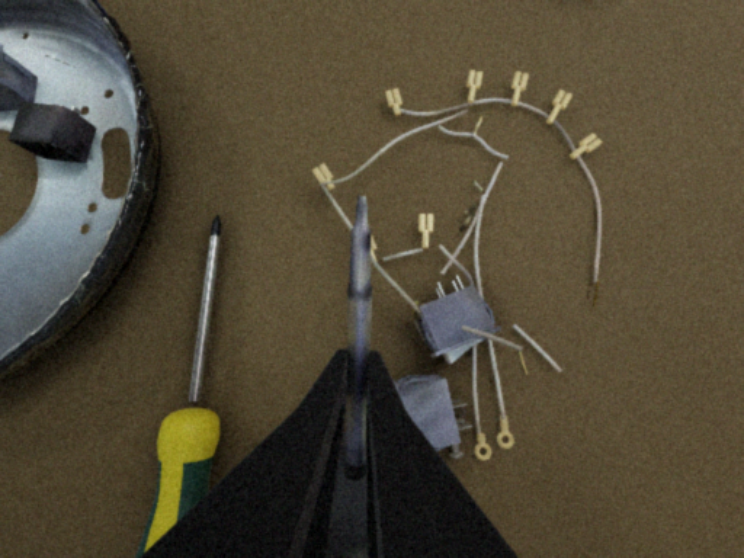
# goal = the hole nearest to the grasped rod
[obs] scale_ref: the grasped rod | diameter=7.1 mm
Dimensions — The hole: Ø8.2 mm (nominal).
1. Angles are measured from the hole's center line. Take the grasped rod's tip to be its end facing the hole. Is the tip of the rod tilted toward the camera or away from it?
away
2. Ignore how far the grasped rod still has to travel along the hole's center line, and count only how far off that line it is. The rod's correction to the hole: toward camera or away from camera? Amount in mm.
Toward camera, 2.6 mm.
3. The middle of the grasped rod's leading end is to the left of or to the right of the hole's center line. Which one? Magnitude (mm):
Right, 0.8 mm
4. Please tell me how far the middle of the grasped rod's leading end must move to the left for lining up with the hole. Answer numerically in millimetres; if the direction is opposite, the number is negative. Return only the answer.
0.8
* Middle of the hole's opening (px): (355, 469)
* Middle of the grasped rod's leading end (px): (356, 459)
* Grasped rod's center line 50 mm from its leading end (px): (358, 343)
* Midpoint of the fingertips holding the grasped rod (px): (358, 364)
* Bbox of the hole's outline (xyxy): [343, 459, 366, 480]
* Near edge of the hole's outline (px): (356, 480)
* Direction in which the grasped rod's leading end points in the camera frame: [-0.03, 0.91, 0.41]
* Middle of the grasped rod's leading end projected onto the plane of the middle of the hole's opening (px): (356, 463)
